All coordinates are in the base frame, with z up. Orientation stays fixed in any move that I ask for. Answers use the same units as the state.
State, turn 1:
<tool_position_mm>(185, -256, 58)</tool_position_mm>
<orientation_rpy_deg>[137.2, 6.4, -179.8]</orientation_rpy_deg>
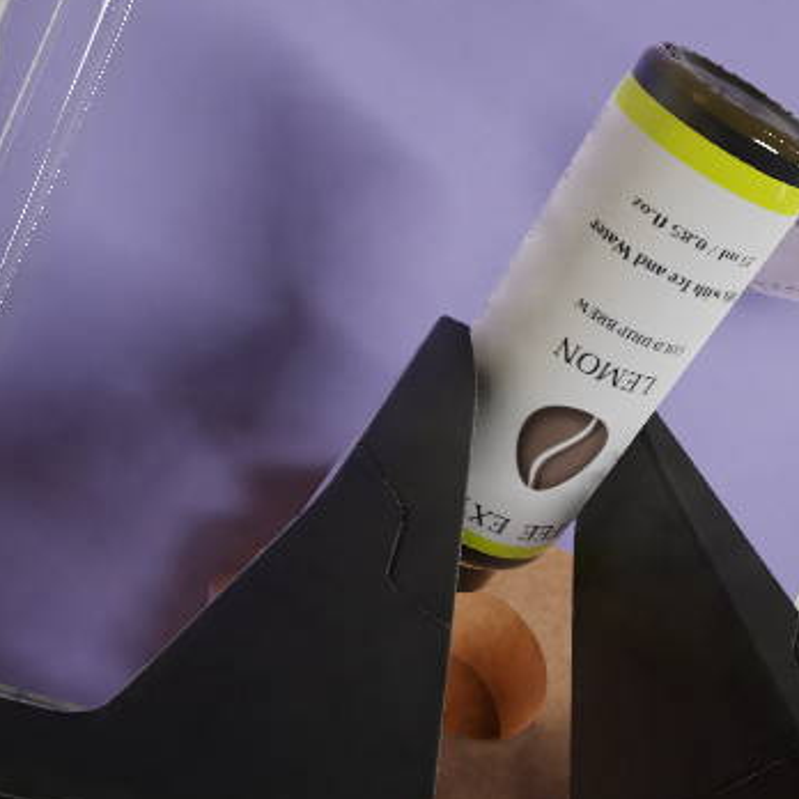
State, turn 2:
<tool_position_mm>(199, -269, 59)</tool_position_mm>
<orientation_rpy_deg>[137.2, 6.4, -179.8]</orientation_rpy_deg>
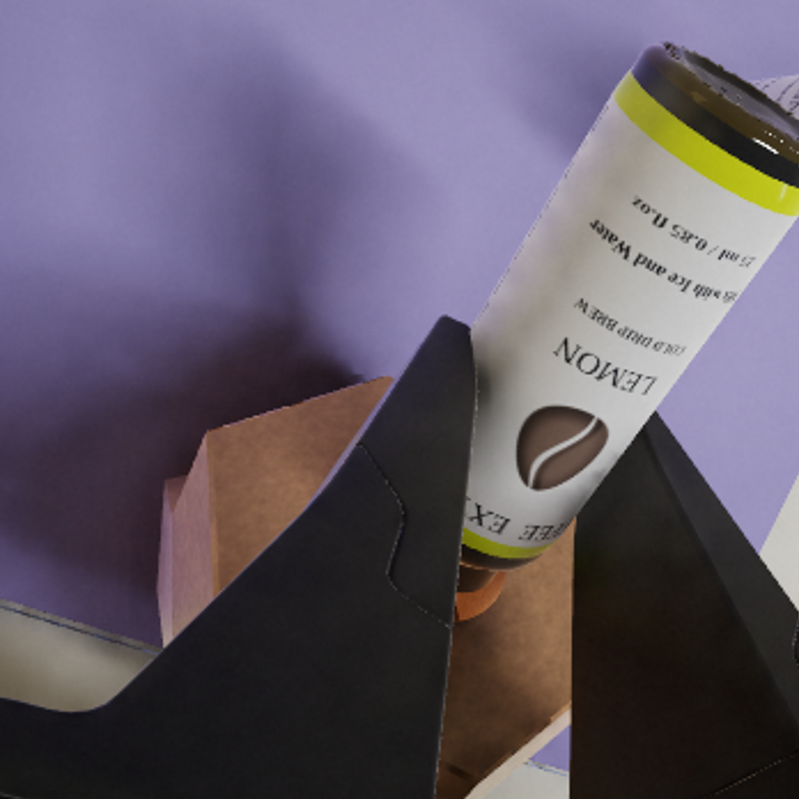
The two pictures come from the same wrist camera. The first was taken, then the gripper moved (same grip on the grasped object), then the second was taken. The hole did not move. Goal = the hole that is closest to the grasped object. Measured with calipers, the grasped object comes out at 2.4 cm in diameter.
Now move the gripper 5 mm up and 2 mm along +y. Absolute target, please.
(199, -267, 64)

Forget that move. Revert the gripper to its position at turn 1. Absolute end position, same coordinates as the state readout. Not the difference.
(185, -256, 58)
